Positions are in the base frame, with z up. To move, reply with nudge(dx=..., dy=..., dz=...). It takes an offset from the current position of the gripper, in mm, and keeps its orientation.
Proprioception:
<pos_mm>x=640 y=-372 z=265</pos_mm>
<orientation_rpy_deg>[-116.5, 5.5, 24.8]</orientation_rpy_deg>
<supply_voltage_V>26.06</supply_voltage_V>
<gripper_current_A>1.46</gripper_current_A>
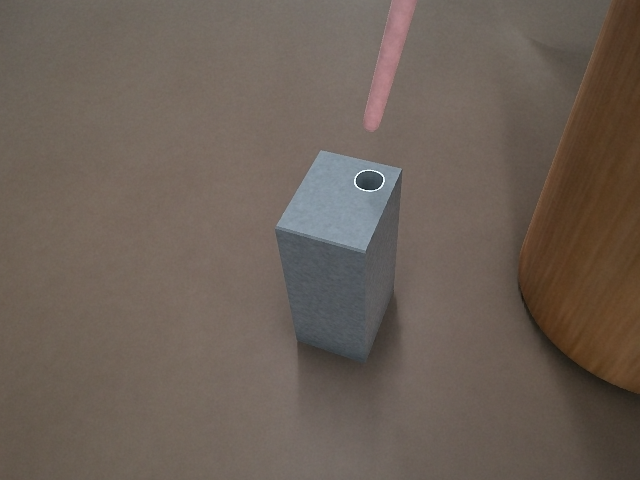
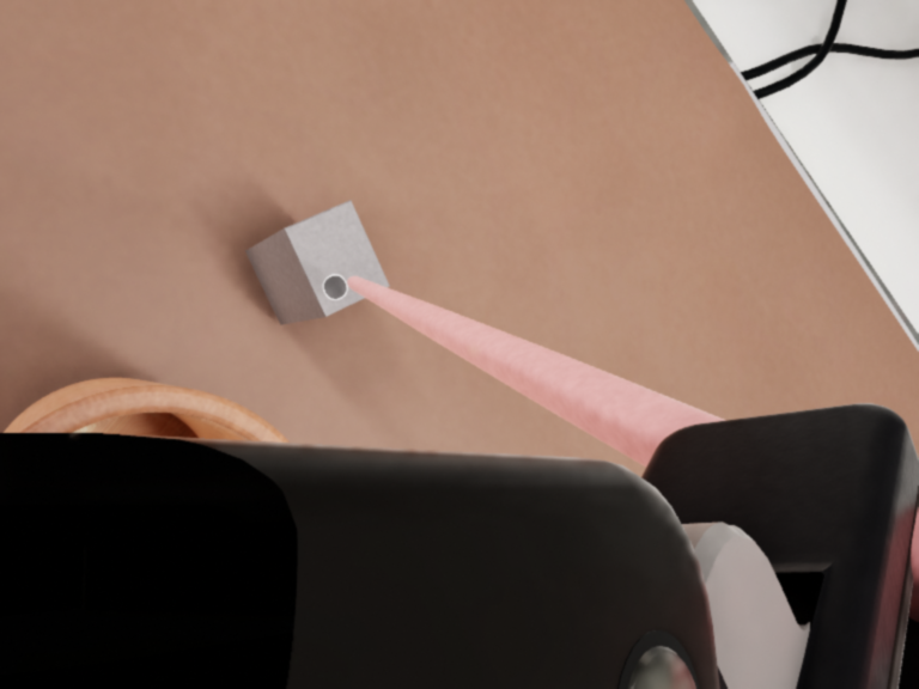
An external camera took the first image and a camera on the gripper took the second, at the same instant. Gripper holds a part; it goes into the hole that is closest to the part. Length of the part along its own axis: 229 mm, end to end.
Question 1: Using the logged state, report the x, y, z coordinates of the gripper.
x=640 y=-372 z=265
